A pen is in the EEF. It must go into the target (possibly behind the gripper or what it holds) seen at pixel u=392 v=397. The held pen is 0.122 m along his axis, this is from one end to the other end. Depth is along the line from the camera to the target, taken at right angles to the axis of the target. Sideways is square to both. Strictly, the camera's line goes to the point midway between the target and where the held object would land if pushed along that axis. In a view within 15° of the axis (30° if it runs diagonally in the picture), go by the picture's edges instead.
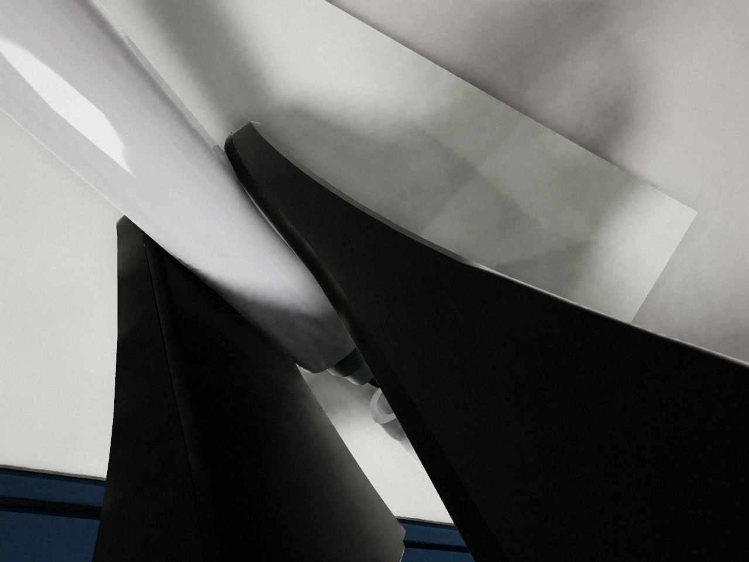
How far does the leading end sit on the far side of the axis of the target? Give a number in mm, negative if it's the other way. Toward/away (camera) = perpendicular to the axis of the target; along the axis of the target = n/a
-12.0
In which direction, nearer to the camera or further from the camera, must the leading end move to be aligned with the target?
Further
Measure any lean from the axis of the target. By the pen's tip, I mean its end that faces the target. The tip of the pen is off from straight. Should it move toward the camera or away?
toward
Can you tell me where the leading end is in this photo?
(379, 387)
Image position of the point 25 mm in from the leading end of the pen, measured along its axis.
(321, 328)
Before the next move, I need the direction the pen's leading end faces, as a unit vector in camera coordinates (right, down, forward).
[0.48, 0.66, 0.57]
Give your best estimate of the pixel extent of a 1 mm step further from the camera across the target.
2.1
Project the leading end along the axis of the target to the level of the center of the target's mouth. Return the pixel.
(408, 422)
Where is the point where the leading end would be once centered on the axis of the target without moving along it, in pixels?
(366, 365)
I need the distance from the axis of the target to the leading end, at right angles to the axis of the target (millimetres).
12.1 mm
